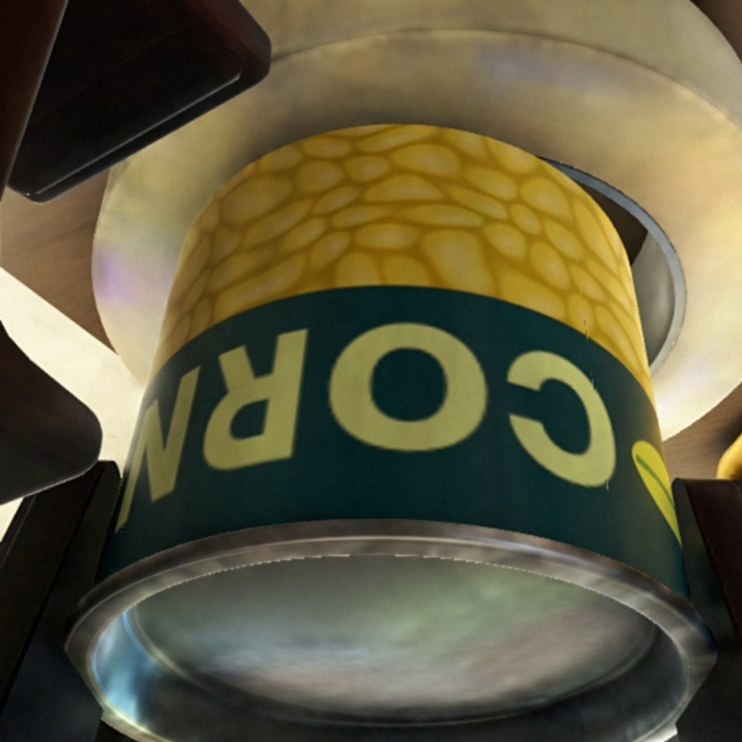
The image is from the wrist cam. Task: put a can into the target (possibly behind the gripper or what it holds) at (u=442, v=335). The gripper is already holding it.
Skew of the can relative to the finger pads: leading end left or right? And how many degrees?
0°
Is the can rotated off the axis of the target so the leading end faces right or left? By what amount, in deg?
1° right
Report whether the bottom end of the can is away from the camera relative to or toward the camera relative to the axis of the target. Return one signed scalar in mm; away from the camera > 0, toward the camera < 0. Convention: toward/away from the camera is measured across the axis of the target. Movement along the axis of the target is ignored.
-20.1
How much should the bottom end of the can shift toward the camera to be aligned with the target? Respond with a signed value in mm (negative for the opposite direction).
-20.1
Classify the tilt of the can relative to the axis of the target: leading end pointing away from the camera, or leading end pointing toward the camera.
away
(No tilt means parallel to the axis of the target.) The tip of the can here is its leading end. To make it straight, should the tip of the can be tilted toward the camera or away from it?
The tip should be tilted 5° toward the camera.
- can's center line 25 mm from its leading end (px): (400, 459)
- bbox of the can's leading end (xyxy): [178, 121, 632, 447]
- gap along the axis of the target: 12.7 mm
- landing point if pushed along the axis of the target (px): (405, 251)
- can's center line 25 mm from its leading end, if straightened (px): (404, 468)
